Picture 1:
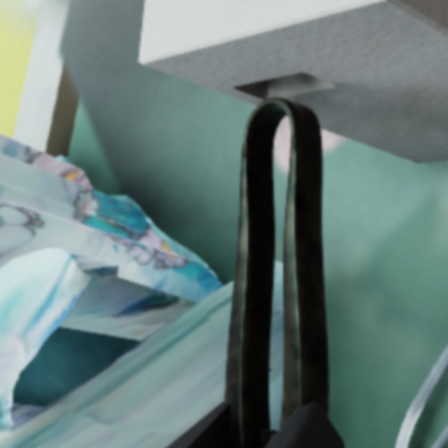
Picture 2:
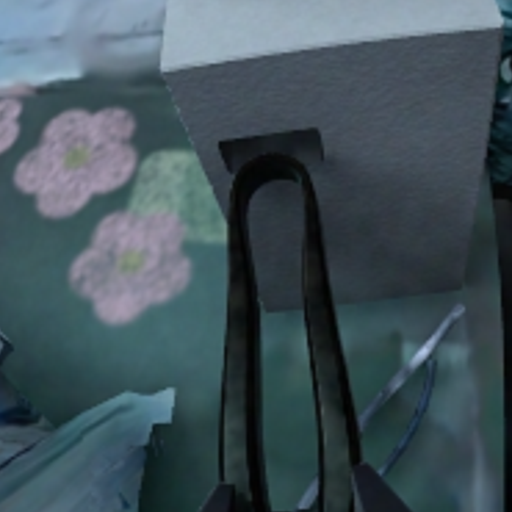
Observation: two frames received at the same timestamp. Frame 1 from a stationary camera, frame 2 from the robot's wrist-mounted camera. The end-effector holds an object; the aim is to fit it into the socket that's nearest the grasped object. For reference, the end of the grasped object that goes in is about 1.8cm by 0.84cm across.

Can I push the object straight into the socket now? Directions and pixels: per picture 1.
No. Twist the object 4 degrees clockwise, as seen from its rear end. Then push it straight in.
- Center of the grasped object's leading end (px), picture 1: (282, 100)
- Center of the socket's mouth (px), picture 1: (283, 87)
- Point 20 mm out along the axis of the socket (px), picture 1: (278, 176)
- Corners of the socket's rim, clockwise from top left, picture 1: (230, 87), (304, 71), (338, 86), (265, 100)
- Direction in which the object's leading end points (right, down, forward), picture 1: [0.02, -0.97, 0.22]
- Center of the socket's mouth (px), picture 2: (272, 151)
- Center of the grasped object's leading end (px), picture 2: (271, 163)
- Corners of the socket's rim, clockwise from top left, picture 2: (216, 141), (319, 127), (325, 161), (228, 174)
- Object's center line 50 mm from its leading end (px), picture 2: (287, 402)
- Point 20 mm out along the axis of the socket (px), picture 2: (276, 233)
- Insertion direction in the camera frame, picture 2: [-0.05, -0.85, 0.52]
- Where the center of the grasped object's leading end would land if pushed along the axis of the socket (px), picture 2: (271, 151)
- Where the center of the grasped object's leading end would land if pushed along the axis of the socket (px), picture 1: (283, 87)
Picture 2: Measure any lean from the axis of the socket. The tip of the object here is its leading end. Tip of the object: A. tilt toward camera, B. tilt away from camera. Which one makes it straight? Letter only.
B
